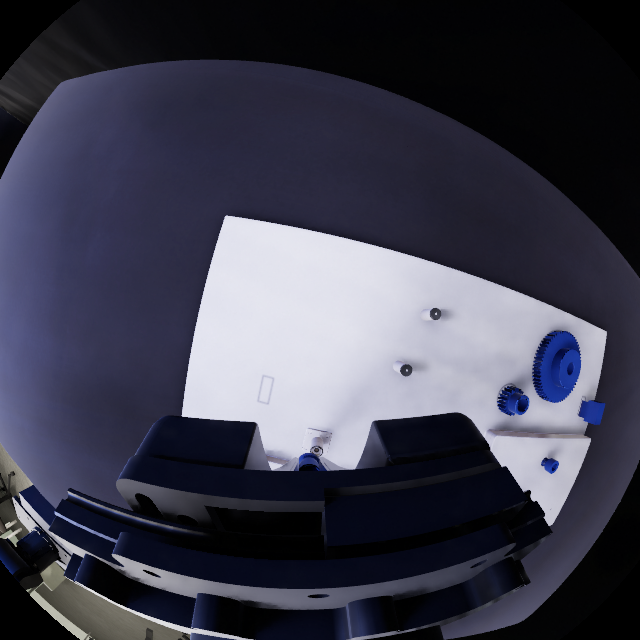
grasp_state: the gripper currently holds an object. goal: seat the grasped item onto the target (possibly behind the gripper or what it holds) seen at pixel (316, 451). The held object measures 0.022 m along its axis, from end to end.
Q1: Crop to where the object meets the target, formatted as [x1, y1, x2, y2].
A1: [290, 400, 390, 500]
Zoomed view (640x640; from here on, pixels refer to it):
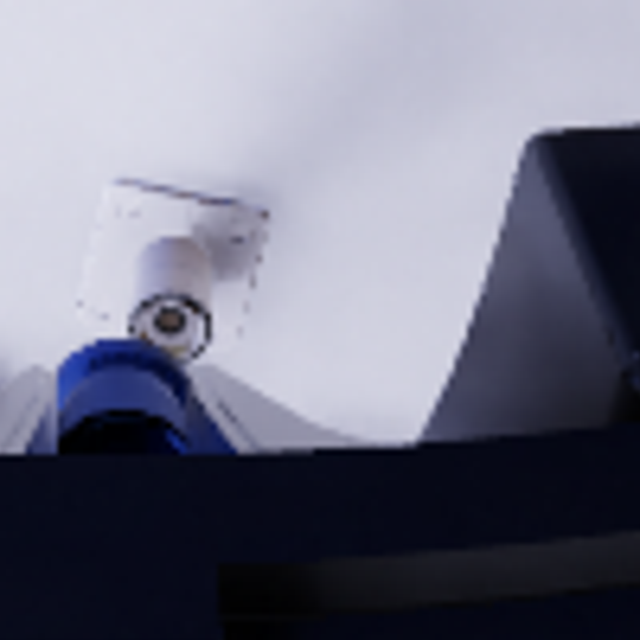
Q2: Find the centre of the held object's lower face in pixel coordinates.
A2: (120, 399)
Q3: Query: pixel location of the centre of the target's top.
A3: (170, 331)
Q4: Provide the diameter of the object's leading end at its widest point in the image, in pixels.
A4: 149 px
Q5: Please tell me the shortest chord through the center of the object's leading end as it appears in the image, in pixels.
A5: 126 px
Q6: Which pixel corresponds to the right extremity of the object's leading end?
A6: (194, 402)
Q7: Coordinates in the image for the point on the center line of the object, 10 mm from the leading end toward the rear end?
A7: (122, 448)
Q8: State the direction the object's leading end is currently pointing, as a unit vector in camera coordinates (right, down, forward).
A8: [-0.05, 0.04, 1.00]
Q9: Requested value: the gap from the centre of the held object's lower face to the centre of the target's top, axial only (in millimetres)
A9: 11.8 mm
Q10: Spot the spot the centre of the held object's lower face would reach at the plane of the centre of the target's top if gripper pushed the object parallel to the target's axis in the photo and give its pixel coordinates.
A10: (125, 344)
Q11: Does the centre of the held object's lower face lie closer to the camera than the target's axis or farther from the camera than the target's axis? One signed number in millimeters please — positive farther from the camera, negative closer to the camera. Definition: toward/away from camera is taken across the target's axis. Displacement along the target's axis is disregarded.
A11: 1.9
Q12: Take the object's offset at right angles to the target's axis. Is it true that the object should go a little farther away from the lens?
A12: No
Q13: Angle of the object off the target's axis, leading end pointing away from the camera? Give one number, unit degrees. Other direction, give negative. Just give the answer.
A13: 2
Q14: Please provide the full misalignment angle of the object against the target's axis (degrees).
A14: 4°
